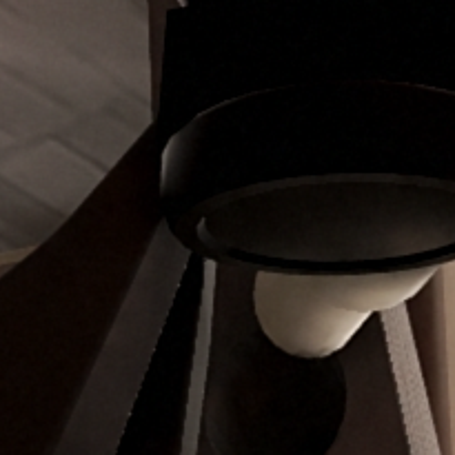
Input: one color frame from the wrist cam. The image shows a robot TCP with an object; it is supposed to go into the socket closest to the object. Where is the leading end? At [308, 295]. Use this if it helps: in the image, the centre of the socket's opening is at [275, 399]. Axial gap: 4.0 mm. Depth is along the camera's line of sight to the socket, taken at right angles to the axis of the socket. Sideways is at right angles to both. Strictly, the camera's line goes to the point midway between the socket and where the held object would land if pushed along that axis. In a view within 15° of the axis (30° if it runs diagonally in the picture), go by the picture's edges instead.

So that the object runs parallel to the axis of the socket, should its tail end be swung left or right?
left
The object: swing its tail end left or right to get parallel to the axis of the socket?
left
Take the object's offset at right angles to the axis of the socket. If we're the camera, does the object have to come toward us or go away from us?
toward us
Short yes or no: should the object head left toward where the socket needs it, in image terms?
Yes
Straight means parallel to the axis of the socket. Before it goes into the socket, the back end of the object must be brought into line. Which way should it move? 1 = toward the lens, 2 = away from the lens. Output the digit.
2
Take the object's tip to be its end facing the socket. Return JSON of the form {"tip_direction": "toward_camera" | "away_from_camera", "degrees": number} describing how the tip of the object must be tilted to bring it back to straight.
{"tip_direction": "toward_camera", "degrees": 23.8}
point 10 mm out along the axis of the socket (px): [256, 366]
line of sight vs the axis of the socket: 27.3°
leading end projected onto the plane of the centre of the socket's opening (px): [314, 309]
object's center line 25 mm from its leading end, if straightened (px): [262, 199]
